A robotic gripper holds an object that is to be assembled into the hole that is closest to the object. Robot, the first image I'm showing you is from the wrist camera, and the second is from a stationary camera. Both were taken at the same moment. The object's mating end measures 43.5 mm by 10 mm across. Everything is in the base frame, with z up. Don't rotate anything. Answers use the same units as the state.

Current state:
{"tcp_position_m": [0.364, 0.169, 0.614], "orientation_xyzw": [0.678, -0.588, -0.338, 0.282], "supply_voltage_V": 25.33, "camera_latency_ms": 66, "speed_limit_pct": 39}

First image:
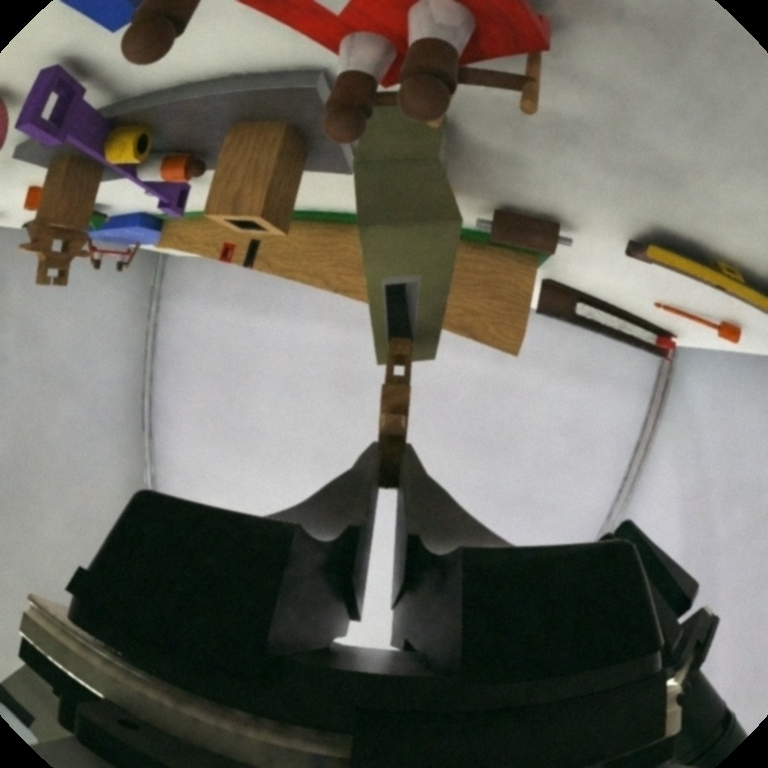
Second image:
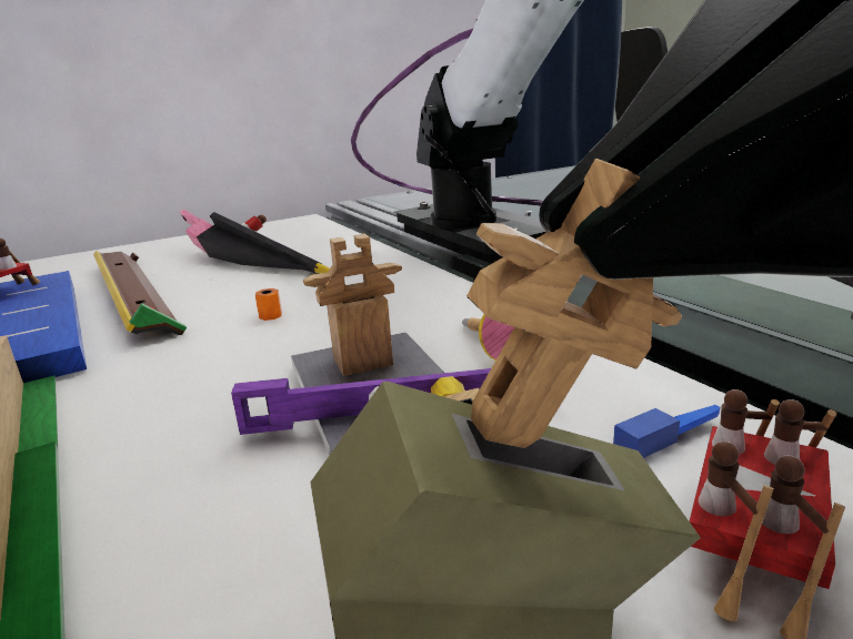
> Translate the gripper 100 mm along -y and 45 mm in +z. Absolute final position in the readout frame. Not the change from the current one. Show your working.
Now at [0.364, 0.169, 0.614]
Move by [0.000, -0.100, 0.045]
x: 0.364 + 0.000 = 0.364
y: 0.169 - 0.100 = 0.069
z: 0.614 + 0.045 = 0.659
Answer: [0.364, 0.069, 0.659]
